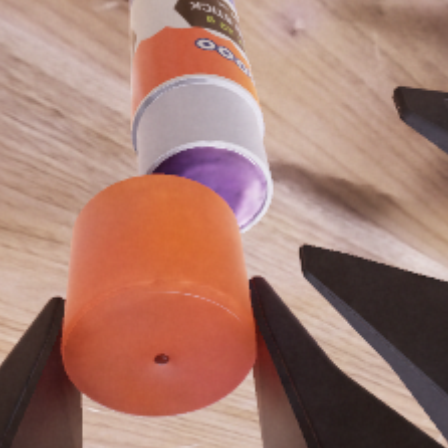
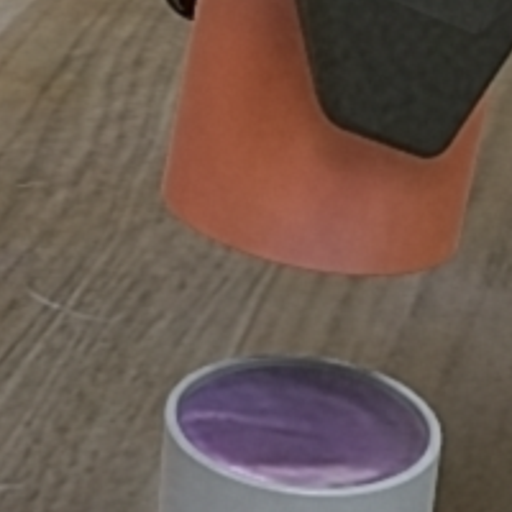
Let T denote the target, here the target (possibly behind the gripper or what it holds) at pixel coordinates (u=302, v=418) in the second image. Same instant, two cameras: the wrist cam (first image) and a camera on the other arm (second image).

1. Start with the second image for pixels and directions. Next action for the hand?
Swing the gripped part's back end 6° to the left and 3° nearer to the camera, pivoting on its leading end. Shift the gripped part 1 mm to the right and 10 mm nearer to the camera. Then guide it straight on.
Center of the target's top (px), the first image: (206, 196)
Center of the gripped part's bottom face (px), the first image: (157, 244)
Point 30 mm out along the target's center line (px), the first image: (223, 325)
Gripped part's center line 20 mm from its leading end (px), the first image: (160, 334)
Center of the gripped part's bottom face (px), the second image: (308, 214)
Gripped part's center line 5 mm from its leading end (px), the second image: (318, 163)
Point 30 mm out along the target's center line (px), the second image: (331, 104)
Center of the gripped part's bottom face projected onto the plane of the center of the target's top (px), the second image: (294, 364)
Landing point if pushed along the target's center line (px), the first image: (154, 183)
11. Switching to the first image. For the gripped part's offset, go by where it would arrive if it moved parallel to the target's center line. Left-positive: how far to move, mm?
-9 mm
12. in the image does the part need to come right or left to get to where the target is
right
